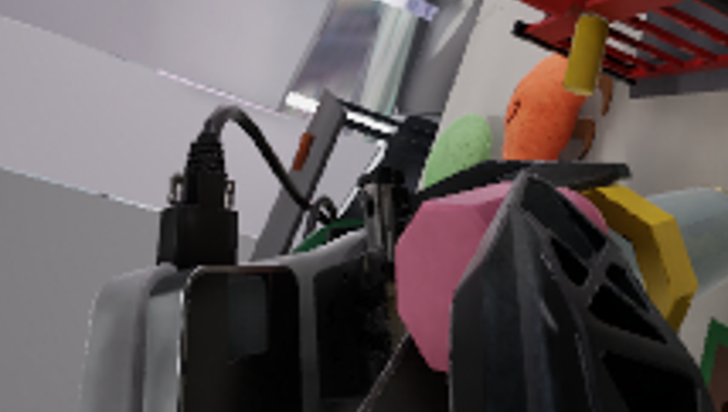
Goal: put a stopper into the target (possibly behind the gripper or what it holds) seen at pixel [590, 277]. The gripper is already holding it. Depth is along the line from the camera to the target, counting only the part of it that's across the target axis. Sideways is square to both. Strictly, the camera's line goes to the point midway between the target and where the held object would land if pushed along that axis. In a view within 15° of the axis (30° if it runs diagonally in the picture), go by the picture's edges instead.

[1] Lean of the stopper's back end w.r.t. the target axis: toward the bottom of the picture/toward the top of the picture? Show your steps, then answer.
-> Leading end at (572, 236)
30 mm back along its center line: (480, 276)
If it were straight, that would be at (482, 259)
The difference has a component of 15.4 px toward the bottom of the picture
At about 6.22 px/mm, that's 15.4 / 6.22 = 2.5 mm
Its back end leans asin(2.5 / 30) = 5° that way, so its leading end points toward the top of the picture
=> Down
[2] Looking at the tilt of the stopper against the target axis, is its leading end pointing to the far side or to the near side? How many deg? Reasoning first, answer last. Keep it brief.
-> If it were straight, the stopper would be seen about 32° from end-on
It's seen about 35° from end-on
Its back end leans 35 - 32 = 3° to the far side, so its leading end points to the near side
=> 3° to the near side
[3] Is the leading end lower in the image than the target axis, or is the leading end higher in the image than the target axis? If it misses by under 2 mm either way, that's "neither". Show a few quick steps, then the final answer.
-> Leading end at (572, 236), target at (590, 277)
Gap along the axis ≈ 5.5 mm
Pushed straight in, it lands at (584, 233)
Its miss has a component of 44.1 px toward the top of the picture
Scale that way ≈ 4.93 px/mm
Offset = 44.1 / 4.93 = 8.9 mm
=> Higher
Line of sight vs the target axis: 32°
